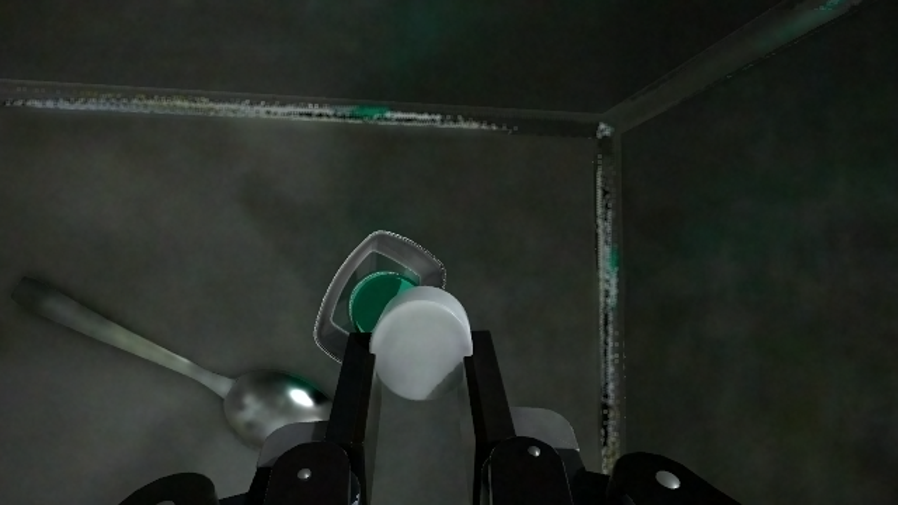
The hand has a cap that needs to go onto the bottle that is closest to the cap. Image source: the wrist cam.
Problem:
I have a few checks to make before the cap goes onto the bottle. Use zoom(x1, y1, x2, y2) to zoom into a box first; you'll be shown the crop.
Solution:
zoom(290, 190, 550, 450)
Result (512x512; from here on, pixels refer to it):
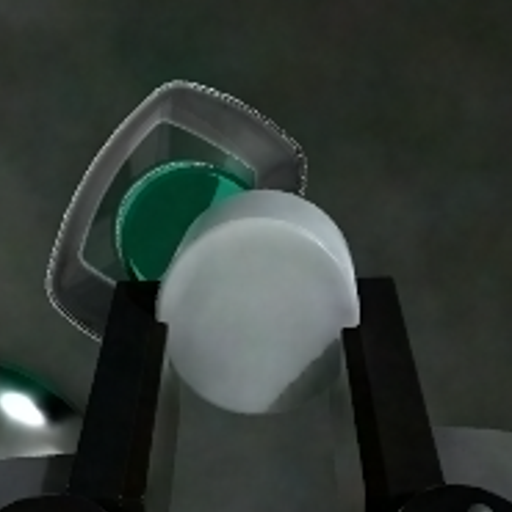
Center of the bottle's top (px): (197, 240)
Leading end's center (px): (263, 277)
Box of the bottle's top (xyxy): [121, 166, 271, 315]
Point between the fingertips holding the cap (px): (258, 338)
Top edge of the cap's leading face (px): (263, 189)
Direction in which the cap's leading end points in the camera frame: [-0.01, -0.11, 0.99]
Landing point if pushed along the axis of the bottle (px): (257, 272)
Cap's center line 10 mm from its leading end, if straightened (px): (277, 287)
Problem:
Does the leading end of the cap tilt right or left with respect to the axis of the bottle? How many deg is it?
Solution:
11.5 degrees right
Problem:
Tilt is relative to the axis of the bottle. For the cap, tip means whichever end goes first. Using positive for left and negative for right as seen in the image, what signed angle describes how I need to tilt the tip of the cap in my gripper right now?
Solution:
11.5°
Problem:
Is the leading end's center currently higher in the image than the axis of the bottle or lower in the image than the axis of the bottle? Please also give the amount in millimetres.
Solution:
4.5 mm lower
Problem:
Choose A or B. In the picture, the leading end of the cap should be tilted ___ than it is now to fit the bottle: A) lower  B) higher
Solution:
A
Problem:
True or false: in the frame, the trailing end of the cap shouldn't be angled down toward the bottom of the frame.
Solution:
True
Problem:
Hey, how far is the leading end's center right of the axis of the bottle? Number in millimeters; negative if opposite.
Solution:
8.1
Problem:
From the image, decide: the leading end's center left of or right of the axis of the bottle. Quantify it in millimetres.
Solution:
8.1 mm right
